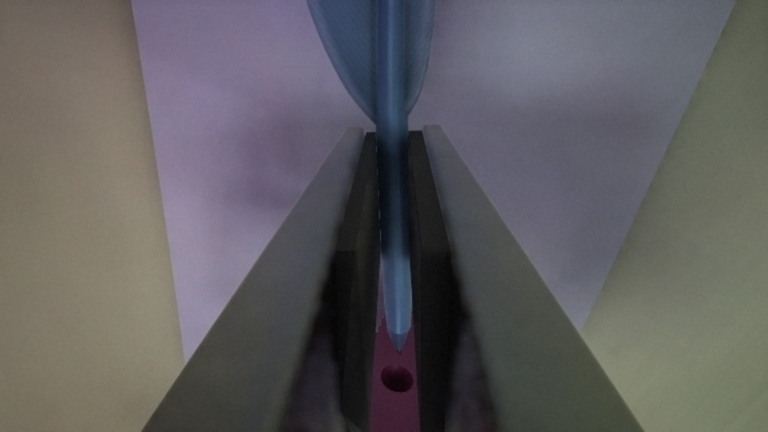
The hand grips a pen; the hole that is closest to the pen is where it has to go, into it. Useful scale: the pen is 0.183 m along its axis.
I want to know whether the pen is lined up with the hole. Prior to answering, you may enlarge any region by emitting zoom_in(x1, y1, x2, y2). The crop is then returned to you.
zoom_in(330, 242, 520, 432)
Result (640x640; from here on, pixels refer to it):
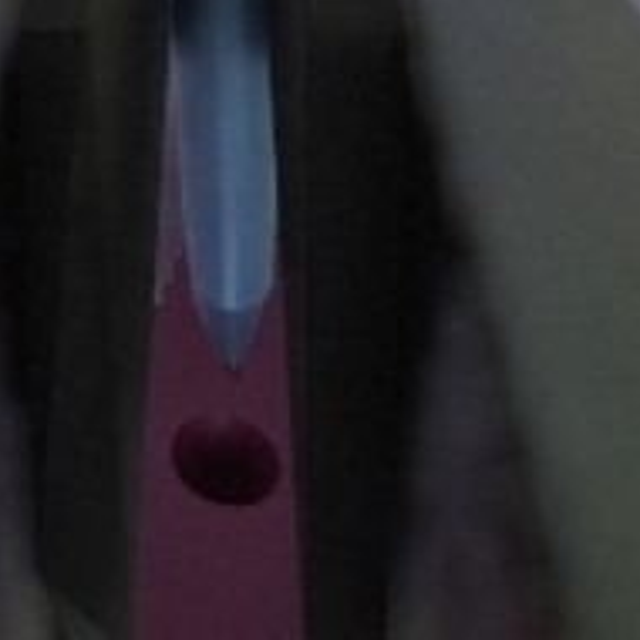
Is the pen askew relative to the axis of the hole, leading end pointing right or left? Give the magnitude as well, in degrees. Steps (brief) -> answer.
Leading end at [234, 378]
30 mm back along its center line: [217, 36]
If it were straight, that would be at [336, 66]
The difference has a component of 123.9 px left
At about 14.89 px/mm, that's 123.9 / 14.89 = 8.3 mm
Its tail end leans asin(8.3 / 30) = 16° that way, so its leading end points right
=> 16° right
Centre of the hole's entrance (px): [225, 459]
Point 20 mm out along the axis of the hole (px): [287, 276]
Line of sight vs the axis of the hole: 41°
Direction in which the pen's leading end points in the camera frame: [0.06, 0.91, 0.41]
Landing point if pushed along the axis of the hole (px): [210, 452]
